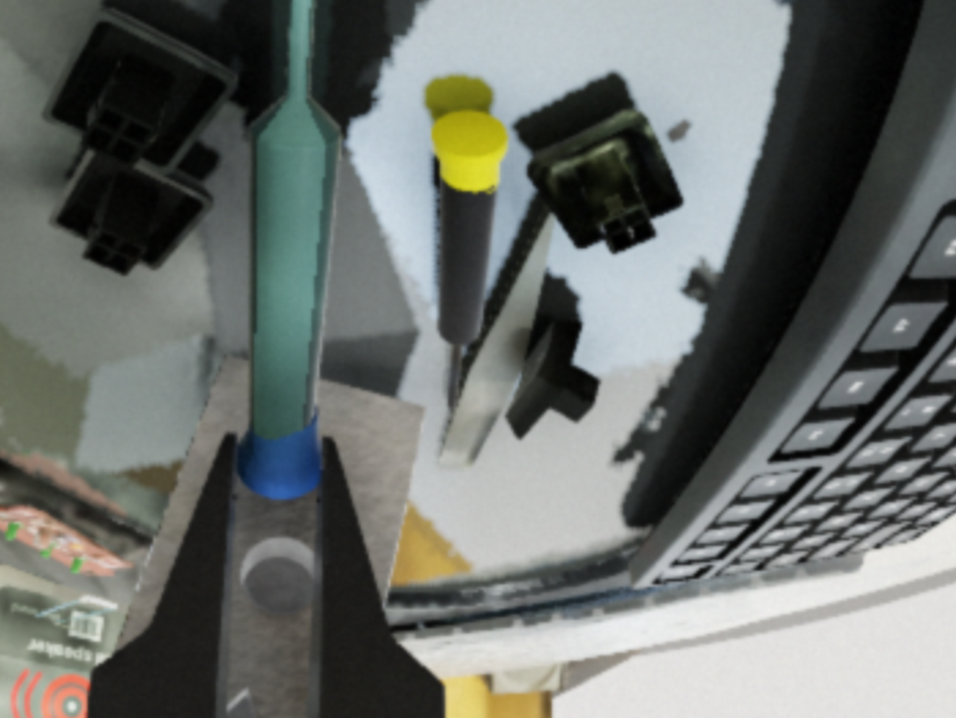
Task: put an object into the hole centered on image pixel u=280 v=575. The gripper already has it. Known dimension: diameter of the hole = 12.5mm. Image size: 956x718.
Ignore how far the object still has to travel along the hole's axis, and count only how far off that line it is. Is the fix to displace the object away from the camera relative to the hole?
No
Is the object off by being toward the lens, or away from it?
Away from the lens, 9.8 mm.
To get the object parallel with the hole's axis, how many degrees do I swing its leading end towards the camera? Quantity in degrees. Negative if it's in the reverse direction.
-14
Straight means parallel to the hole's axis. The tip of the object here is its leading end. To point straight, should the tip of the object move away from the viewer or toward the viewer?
away
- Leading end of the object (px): [280, 467]
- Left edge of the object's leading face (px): [236, 463]
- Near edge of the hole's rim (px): [276, 615]
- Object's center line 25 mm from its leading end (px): [288, 320]
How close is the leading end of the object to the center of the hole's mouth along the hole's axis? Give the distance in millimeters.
Unclear from nearly end-on: probably 13 to 24 mm. A look from the side would help.
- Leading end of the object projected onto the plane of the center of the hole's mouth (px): [276, 515]
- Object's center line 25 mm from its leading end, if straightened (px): [288, 364]
